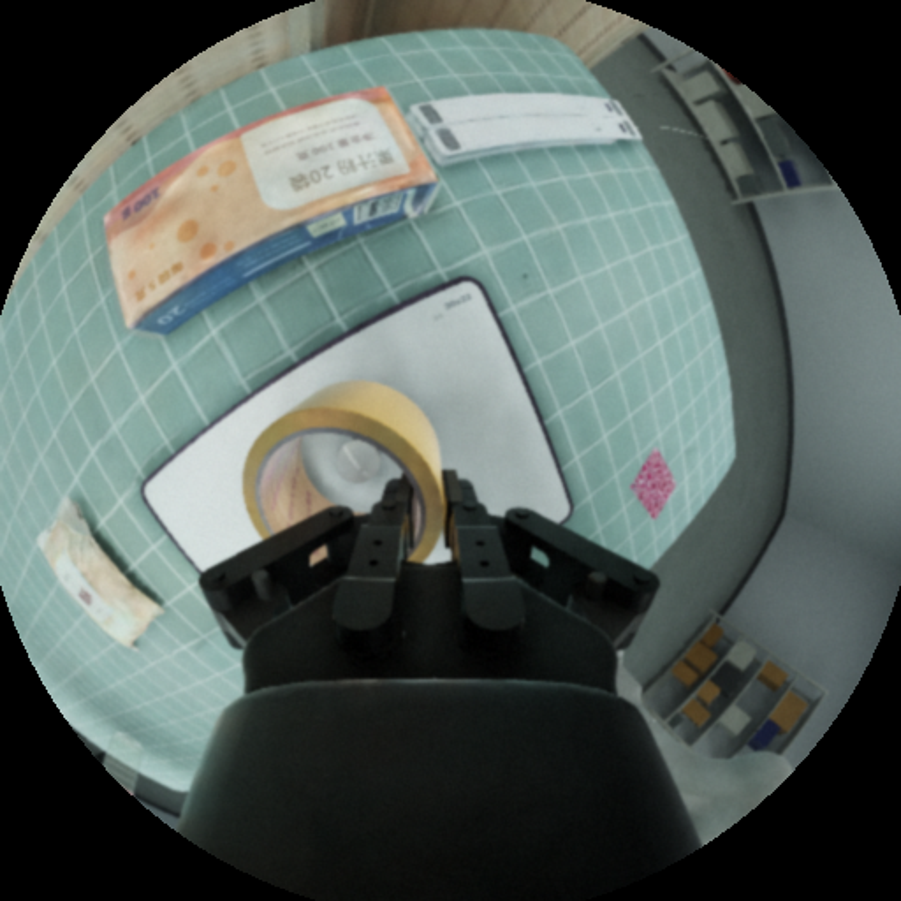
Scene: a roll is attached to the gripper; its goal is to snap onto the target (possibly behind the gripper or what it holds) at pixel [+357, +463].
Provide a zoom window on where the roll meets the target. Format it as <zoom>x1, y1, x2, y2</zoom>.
<zoom>270, 360, 480, 570</zoom>
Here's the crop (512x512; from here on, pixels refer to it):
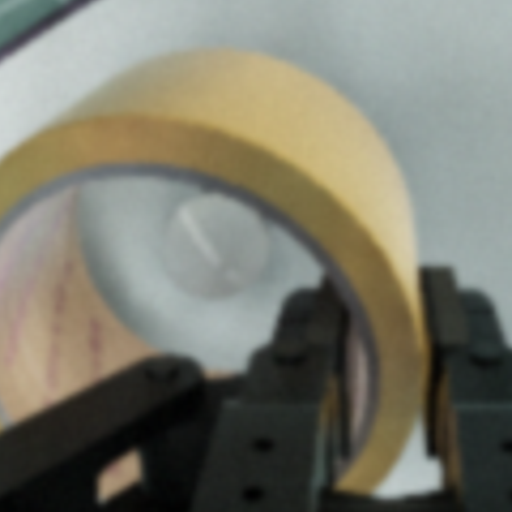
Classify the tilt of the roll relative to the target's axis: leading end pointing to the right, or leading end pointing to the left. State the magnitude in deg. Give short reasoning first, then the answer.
Leading end at (219, 242)
30 mm back along its center line: (192, 303)
If it were straight, that would be at (225, 281)
The difference has a component of 36.2 px to the left
At about 4.75 px/mm, that's 36.2 / 4.75 = 7.6 mm
Its tail end leans asin(7.6 / 30) = 15° that way, so its leading end points to the right
=> Right, 15 degrees
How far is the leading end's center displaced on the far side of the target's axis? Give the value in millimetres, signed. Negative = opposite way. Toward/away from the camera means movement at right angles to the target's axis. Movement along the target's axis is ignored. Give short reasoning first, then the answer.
Leading end at (219, 242), target at (214, 250)
Gap along the axis ≈ 14.4 mm
Pushed straight on, it lands at (217, 227)
Its miss has a component of 22.3 px nearer to the camera
Scale that way ≈ 3.73 px/mm
Offset = 22.3 / 3.73 = 6.0 mm
=> -6.0
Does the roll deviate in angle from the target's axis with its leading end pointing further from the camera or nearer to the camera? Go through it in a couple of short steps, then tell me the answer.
Leading end at (219, 242)
30 mm back along its center line: (192, 303)
If it were straight, that would be at (225, 281)
The difference has a component of 19.1 px further from the camera
At about 4.59 px/mm, that's 19.1 / 4.59 = 4.2 mm
Its tail end leans asin(4.2 / 30) = 8° that way, so its leading end points nearer to the camera
=> Nearer
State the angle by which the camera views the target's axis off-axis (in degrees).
16 degrees
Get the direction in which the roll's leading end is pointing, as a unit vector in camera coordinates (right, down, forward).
[-0.06, -0.39, 0.92]
